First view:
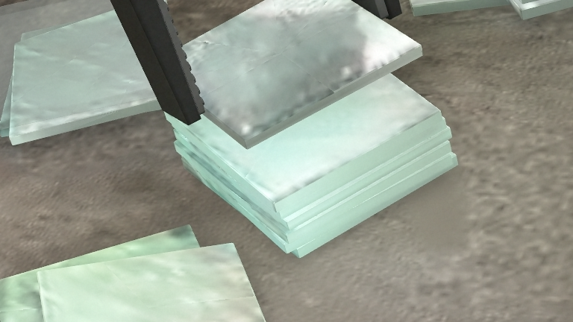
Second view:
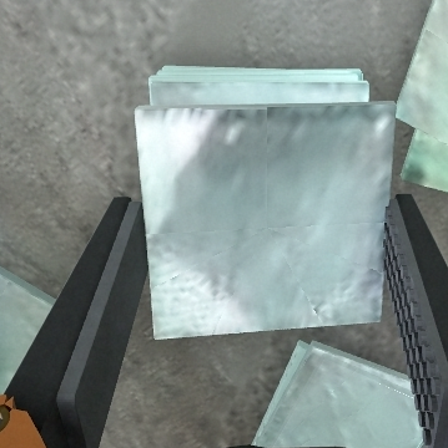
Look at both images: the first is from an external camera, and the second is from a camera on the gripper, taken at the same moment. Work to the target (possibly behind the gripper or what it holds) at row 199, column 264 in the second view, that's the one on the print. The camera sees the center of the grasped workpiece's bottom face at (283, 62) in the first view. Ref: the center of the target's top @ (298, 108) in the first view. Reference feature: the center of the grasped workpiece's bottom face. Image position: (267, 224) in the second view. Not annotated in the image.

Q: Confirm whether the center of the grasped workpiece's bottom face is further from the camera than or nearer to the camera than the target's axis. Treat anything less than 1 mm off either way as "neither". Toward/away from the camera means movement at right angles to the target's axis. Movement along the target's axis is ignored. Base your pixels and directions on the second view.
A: neither

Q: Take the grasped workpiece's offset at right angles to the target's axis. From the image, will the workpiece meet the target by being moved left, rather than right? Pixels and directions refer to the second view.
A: Yes

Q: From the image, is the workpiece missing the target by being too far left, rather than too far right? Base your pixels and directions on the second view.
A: No
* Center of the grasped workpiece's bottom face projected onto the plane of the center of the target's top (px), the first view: (296, 109)

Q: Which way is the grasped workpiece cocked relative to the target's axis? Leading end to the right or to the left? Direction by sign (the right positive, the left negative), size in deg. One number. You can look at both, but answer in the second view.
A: 1
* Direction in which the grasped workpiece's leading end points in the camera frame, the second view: [-0.04, -0.38, 0.92]

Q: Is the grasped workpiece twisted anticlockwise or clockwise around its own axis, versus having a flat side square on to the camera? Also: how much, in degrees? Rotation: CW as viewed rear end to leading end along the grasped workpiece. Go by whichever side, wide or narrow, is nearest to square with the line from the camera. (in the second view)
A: 3 degrees anticlockwise
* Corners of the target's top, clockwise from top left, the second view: (148, 81), (374, 81), (364, 300), (165, 304)
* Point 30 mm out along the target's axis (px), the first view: (276, 31)
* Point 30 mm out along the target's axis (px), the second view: (264, 242)
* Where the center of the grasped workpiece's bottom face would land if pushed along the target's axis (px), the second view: (267, 199)
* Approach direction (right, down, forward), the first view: [0.23, 0.78, 0.58]

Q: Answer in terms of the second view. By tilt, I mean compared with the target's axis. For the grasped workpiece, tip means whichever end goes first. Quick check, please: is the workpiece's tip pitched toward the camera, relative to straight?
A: Yes
